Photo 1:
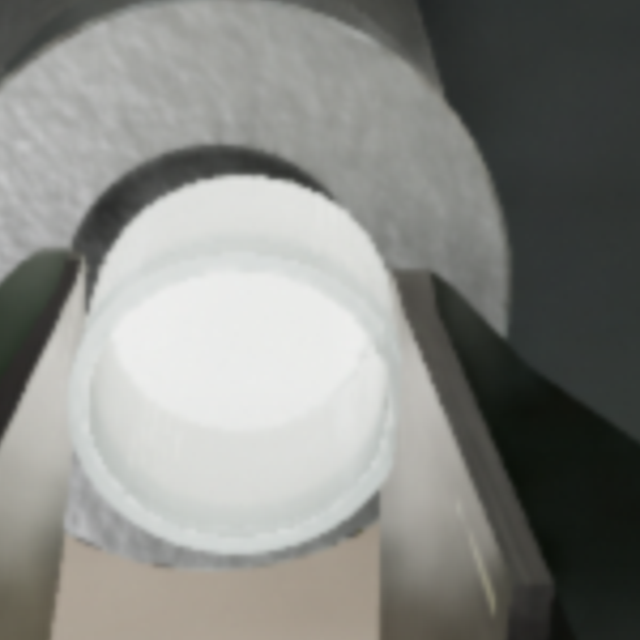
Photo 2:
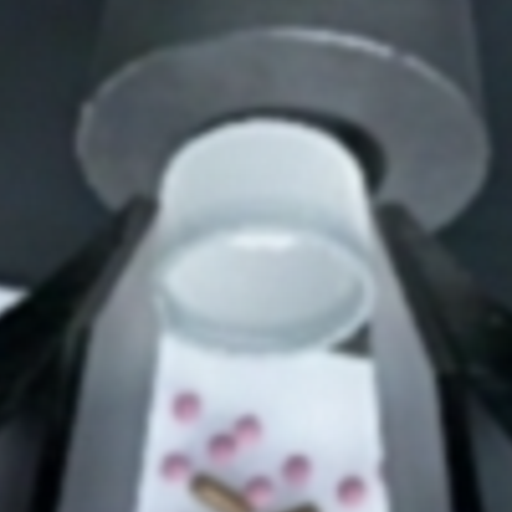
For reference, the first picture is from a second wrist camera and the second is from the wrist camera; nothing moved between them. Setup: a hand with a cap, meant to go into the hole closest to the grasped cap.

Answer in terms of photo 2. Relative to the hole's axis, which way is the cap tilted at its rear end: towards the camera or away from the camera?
Towards

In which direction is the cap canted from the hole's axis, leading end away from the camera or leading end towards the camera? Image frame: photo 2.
Away

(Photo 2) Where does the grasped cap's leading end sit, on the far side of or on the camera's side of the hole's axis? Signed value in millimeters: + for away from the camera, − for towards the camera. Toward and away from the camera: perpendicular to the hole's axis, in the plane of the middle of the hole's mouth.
-0.2

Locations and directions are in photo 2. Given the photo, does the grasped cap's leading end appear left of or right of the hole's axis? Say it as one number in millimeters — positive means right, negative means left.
-3.0

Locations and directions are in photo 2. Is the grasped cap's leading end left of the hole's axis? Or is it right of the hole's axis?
Left

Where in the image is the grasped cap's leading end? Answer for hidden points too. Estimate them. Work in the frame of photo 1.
[242, 305]

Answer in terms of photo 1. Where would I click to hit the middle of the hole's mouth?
[213, 291]

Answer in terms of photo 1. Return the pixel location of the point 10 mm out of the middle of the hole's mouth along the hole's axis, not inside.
[214, 321]

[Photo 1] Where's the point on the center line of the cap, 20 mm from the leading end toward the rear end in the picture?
[238, 400]

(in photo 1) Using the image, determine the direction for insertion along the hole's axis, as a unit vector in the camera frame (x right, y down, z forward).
[-0.01, -0.13, 0.99]

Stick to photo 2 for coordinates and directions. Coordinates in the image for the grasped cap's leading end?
[263, 186]

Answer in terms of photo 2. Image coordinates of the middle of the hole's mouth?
[283, 169]

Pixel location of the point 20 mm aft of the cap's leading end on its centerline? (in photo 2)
[261, 293]

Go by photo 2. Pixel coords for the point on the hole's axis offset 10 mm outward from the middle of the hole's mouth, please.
[281, 224]

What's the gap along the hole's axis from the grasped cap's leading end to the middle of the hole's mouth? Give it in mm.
3.5 mm

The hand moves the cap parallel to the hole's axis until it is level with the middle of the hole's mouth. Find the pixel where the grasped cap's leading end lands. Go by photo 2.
[264, 167]

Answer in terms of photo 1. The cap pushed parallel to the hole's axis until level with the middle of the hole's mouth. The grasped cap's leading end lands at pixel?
[241, 295]
